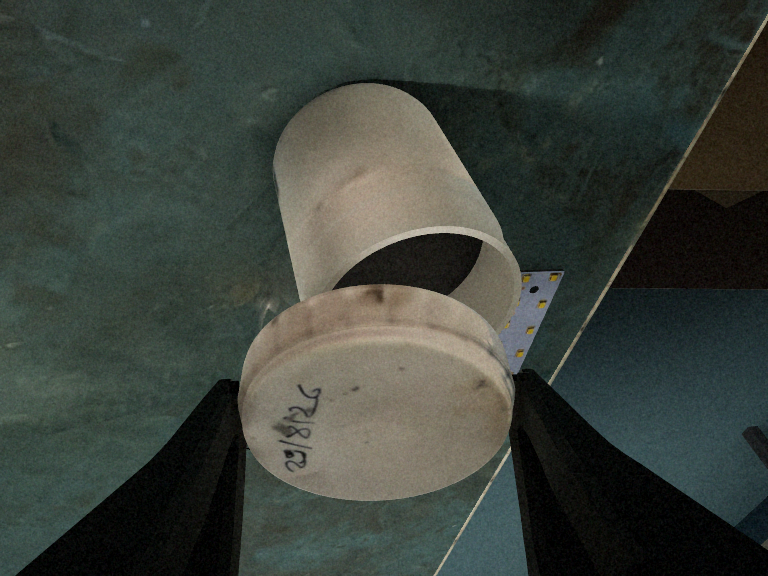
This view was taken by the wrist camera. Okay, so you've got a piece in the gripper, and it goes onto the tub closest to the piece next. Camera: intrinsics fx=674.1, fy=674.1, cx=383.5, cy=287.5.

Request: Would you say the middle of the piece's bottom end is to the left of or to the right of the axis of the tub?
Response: Left

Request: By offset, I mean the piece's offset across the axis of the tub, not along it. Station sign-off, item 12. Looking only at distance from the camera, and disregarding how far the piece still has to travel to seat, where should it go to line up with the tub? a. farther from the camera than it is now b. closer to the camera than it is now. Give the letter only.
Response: b

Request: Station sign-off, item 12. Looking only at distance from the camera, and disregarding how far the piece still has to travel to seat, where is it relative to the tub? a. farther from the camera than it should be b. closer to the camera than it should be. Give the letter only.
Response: a

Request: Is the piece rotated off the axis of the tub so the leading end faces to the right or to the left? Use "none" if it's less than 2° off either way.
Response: Right

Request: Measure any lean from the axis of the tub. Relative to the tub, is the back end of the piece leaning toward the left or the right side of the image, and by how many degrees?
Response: Toward the left side, 11 degrees

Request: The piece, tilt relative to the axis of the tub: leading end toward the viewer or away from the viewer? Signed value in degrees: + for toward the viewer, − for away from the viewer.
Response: -4

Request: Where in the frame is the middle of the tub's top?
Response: [419, 312]

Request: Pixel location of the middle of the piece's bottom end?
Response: [375, 378]

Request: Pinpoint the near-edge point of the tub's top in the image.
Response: [395, 234]

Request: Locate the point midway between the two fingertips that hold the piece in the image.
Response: [376, 391]

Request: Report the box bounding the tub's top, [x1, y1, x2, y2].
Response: [311, 225, 520, 382]

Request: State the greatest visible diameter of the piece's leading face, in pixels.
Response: 264

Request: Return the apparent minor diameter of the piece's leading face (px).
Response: 169

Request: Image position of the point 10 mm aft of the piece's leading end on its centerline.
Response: [377, 412]

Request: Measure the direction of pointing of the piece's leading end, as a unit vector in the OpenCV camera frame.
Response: [-0.05, -0.68, 0.73]

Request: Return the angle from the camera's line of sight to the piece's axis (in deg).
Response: 50

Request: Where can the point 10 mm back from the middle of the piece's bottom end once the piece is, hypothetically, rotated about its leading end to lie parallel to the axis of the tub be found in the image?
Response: [386, 411]

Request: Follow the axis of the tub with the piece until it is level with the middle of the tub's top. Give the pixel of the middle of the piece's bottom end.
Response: [365, 346]
